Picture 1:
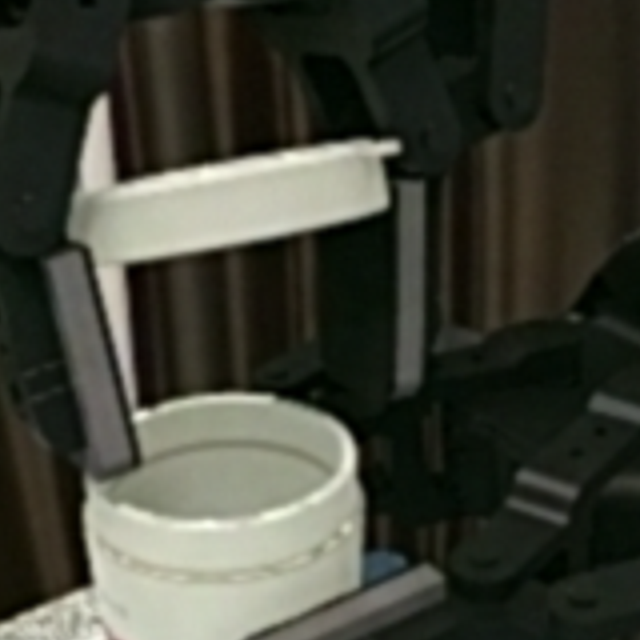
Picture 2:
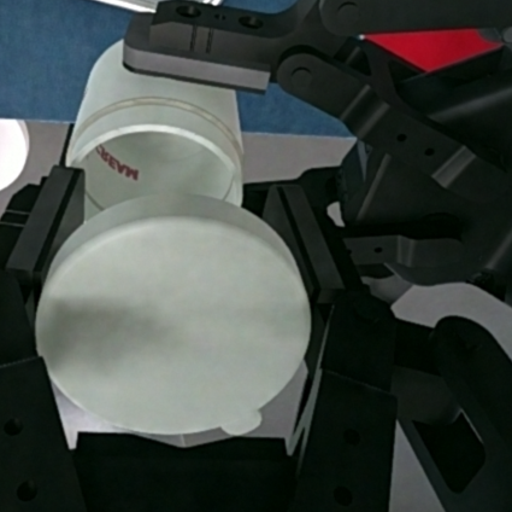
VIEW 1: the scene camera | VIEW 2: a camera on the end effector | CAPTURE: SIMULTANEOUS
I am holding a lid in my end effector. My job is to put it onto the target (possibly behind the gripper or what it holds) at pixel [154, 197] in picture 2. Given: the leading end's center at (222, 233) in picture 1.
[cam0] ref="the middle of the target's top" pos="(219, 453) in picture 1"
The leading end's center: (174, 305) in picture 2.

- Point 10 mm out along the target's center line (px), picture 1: (214, 399)
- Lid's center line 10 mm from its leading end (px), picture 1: (210, 171)
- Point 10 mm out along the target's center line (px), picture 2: (152, 225)
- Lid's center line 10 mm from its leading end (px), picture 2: (175, 338)
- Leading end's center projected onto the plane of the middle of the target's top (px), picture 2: (178, 189)
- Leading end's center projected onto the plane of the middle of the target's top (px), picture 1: (240, 435)

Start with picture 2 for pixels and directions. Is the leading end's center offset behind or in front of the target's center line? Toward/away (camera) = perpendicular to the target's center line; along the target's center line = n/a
In front

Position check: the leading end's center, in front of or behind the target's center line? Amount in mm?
In front, 3 mm

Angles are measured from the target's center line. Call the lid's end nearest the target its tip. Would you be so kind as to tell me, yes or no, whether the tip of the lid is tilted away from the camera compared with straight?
Yes

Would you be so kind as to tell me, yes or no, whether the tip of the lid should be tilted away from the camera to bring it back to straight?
No

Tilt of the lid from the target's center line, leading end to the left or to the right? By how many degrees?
Left, 2 degrees

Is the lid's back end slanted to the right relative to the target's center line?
Yes

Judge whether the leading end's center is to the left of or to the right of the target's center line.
Right

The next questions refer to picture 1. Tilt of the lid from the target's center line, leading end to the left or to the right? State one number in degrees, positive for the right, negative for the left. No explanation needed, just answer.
+6

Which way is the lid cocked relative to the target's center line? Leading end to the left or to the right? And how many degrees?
Right, 6 degrees
